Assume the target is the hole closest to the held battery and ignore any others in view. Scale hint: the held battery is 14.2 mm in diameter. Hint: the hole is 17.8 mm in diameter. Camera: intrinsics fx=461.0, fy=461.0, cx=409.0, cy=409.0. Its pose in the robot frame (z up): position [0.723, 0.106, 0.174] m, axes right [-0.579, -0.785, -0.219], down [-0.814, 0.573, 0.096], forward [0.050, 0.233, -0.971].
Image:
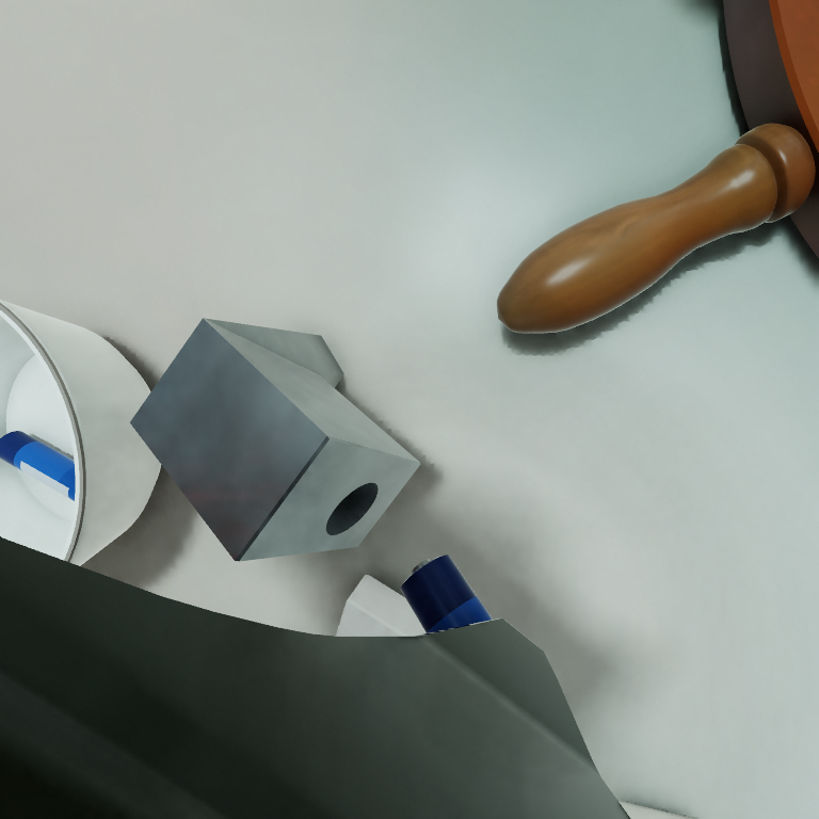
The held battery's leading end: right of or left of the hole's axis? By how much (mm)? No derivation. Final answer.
Right, 2.1 mm
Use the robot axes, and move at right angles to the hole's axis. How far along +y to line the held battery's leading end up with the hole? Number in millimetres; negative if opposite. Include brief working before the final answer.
Move right ≈ -2.1 mm, along [0.17, -0.88, -0.44]
Move farther from the camera ≈ 0.0 mm, along [-0.43, 0.33, -0.84]
y: -2.1 × -0.88 + 0.0 × 0.33 = 1.8 mm
Answer: 1.8
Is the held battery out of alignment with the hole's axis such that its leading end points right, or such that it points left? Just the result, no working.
Right
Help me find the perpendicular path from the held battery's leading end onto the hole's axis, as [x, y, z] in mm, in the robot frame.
[-0.4, 1.9, 0.9]
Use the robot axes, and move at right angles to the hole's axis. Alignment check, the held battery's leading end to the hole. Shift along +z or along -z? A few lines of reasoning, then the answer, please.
Move right ≈ -2.1 mm, along [0.17, -0.88, -0.44]
Move farther from the camera ≈ 0.0 mm, along [-0.43, 0.33, -0.84]
z: -2.1 × -0.44 + 0.0 × -0.84 = 0.9 mm
Answer: +z
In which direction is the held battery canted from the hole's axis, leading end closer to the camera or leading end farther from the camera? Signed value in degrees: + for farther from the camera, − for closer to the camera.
0
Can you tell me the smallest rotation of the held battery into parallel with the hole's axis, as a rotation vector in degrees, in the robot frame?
[5, -4, 10]
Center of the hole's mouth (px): (353, 509)
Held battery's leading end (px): (420, 565)
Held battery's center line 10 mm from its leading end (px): (444, 602)
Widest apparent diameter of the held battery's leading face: 50 px
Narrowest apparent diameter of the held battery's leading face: 11 px
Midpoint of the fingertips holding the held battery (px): (460, 644)
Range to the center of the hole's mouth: 12.5 cm
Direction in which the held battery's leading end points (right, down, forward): [-0.54, -0.70, 0.47]
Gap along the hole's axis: 23.1 mm
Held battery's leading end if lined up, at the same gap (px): (414, 572)
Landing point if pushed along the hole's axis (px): (358, 503)
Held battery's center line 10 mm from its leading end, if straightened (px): (451, 596)
